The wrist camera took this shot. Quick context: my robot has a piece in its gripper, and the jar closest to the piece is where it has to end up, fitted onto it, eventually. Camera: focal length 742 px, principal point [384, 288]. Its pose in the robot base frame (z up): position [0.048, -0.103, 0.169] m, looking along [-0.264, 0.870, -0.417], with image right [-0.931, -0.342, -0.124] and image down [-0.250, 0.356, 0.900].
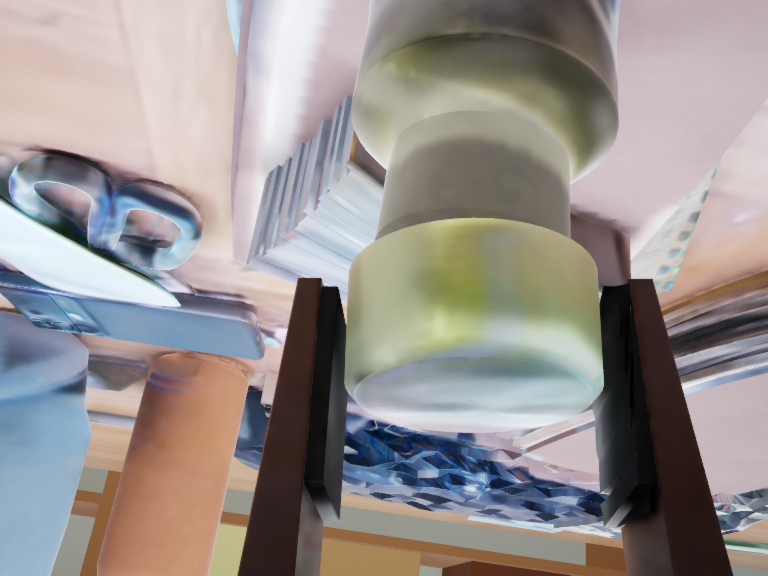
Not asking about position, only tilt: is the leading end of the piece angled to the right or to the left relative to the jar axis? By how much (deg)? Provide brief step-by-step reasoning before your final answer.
Leading end at [471, 284]
20 mm back along its center line: [473, 384]
If it were straight, that would be at [462, 384]
The difference has a component of 10.2 px to the right
At about 5.62 px/mm, that's 10.2 / 5.62 = 1.8 mm
Its tail end leans asin(1.8 / 20) = 5° that way, so its leading end points to the left
So: Left, 5°
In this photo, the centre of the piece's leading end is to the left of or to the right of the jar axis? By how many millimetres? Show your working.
Leading end at [471, 284], jar at [470, 258]
Gap along the axis ≈ 6.9 mm
Pushed straight on, it lands at [473, 252]
Its miss has a component of 3.0 px to the right
Scale that way ≈ 5.13 px/mm
Offset = 3.0 / 5.13 = 0.6 mm
So: Right, 0.6 mm
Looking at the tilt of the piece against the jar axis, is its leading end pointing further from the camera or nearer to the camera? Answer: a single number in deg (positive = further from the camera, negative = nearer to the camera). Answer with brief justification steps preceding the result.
If it were straight, the piece would be seen about 64° from end-on
It's seen about 64° from end-on
Its tail end leans 64 - 64 = 0°
So: 0
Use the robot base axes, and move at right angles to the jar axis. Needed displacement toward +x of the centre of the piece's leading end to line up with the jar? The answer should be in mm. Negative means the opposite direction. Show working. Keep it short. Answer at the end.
Move to the right ≈ -0.6 mm, along [-0.91, -0.41, 0.00]
Move further from the camera ≈ 2.7 mm, along [-0.41, 0.91, 0.00]
x: -0.6 × -0.91 + 2.7 × -0.41 = -0.6 mm
So: -0.6
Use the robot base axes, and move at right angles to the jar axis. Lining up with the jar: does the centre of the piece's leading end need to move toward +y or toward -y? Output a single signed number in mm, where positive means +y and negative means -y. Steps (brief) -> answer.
Move to the right ≈ -0.6 mm, along [-0.91, -0.41, 0.00]
Move further from the camera ≈ 2.7 mm, along [-0.41, 0.91, 0.00]
y: -0.6 × -0.41 + 2.7 × 0.91 = 2.7 mm
So: 2.7
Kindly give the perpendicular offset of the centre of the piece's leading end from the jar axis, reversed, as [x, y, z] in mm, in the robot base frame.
[-0.6, 2.7, 0.0]
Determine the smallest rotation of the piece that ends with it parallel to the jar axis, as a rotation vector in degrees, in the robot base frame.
[-3, 4, 0]
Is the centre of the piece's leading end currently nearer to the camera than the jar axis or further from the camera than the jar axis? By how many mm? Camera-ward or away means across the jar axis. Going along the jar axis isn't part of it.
Nearer, 2.7 mm
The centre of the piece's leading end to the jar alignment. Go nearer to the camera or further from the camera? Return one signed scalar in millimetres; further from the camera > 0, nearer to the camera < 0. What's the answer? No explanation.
2.7
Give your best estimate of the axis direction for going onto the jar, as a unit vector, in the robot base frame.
[0.00, 0.00, -1.00]
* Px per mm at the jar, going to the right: 5.1
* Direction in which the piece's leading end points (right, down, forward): [0.03, -0.90, 0.44]
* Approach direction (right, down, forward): [0.12, -0.90, 0.42]
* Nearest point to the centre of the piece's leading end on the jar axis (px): [467, 290]
